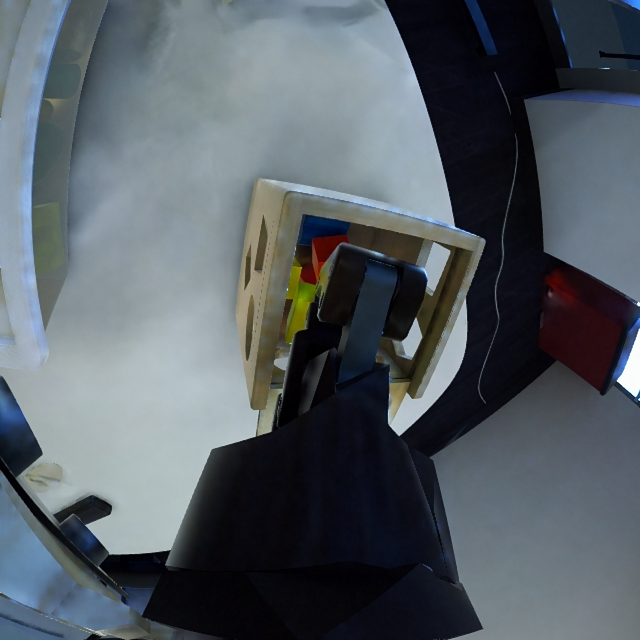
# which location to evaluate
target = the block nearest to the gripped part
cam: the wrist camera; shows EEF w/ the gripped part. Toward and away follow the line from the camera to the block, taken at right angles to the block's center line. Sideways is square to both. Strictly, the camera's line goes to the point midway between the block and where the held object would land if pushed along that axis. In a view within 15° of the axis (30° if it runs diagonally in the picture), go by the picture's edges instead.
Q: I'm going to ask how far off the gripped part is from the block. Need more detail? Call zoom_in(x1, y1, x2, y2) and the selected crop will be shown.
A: zoom_in(230, 230, 380, 380)
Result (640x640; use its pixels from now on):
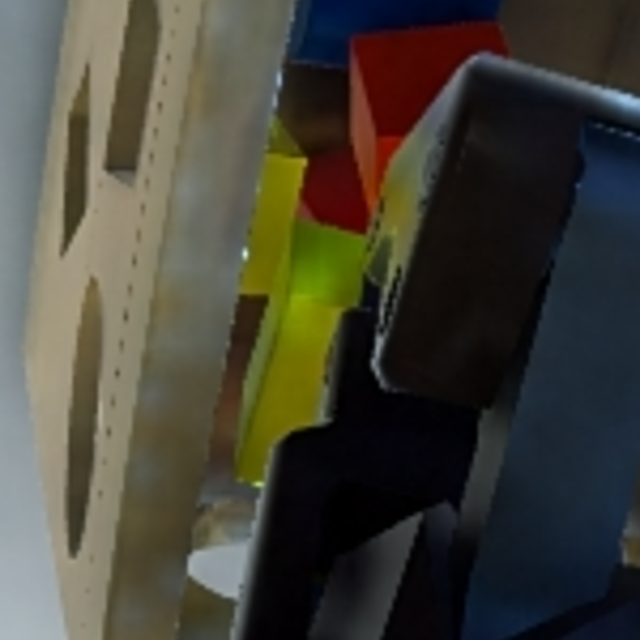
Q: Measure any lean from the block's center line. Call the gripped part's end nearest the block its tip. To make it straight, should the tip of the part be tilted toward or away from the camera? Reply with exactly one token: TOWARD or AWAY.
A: TOWARD
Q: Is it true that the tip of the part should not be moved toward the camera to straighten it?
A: No
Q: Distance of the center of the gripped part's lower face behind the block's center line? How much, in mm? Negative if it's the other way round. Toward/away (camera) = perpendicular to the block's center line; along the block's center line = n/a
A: 6.3
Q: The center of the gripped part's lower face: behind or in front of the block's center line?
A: behind
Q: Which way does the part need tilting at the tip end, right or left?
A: Left
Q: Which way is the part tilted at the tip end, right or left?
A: Right
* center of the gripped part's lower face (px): (359, 326)
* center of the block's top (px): (218, 223)
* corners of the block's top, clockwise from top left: (152, 141), (308, 156), (281, 299), (130, 289)
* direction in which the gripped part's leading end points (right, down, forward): [-0.04, -0.46, 0.89]
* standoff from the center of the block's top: 46.8 mm
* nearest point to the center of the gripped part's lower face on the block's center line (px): (276, 334)
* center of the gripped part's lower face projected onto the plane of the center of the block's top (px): (289, 217)
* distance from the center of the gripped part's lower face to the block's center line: 13.4 mm
